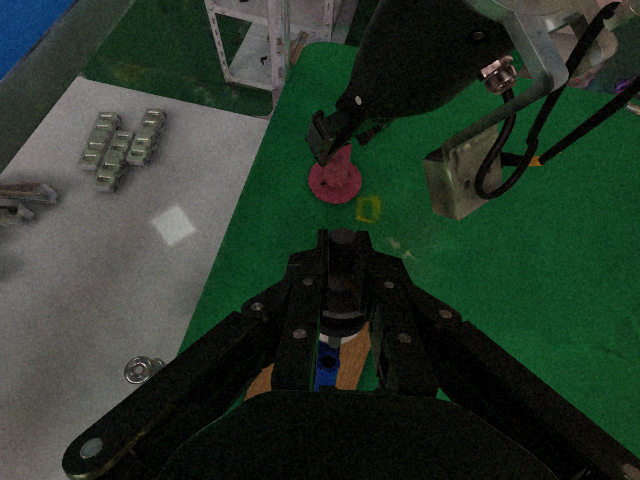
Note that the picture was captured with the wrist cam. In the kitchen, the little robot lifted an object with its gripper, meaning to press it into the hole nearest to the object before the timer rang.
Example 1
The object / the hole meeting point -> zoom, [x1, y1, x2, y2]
[260, 290, 390, 420]
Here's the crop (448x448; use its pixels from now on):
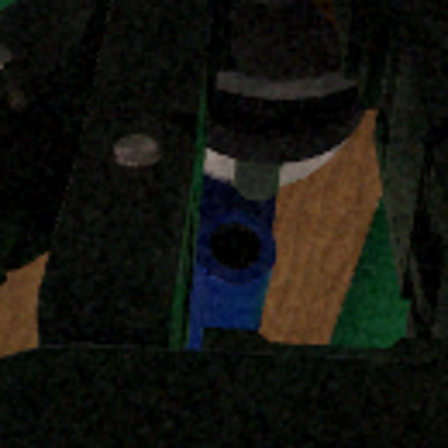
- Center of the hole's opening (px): [235, 245]
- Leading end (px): [256, 185]
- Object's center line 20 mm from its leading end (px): [263, 106]
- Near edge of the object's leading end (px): [252, 203]
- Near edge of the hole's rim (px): [230, 265]
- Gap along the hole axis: 33.1 mm
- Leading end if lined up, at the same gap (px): [257, 145]
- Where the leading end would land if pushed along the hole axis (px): [233, 284]
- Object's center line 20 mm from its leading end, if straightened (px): [273, 114]
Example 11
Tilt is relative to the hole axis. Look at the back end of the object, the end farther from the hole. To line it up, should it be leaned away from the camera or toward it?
Toward it
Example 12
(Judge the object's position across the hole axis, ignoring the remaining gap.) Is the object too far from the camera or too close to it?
Too close to the camera, by 8.3 mm.
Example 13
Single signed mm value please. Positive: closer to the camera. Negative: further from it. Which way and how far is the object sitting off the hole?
8.3
